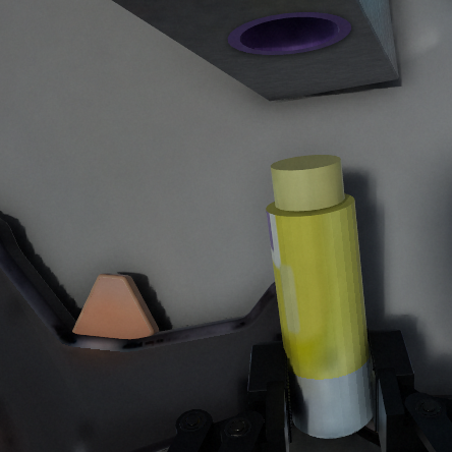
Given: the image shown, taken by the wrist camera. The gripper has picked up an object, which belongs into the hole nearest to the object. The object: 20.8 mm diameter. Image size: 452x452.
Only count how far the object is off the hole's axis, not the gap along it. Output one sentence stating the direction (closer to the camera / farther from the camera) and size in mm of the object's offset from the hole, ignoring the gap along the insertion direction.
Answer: The object is 11 mm farther from the camera.

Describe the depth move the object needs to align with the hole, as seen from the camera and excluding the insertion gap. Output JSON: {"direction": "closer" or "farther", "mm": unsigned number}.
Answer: {"direction": "closer", "mm": 11}

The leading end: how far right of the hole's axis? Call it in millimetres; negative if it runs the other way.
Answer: 0

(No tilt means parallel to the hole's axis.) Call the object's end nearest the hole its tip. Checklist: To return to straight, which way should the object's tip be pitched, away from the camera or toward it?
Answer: The tip should be pitched 19° away from the camera.

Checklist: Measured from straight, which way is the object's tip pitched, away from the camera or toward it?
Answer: The tip is pitched 19° toward the camera.
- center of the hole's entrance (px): (289, 35)
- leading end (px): (305, 162)
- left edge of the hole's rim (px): (239, 40)
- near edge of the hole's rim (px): (287, 17)
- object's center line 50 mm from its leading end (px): (327, 359)
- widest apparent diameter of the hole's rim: 100 px
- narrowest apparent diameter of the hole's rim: 33 px
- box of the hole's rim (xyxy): [240, 17, 339, 51]
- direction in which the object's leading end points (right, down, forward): [-0.10, -0.97, -0.23]
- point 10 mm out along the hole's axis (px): (295, 80)

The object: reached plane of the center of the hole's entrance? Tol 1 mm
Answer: no
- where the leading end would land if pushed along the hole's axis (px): (292, 50)
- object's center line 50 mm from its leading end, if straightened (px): (332, 383)
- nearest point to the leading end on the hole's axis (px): (304, 155)
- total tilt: 19°
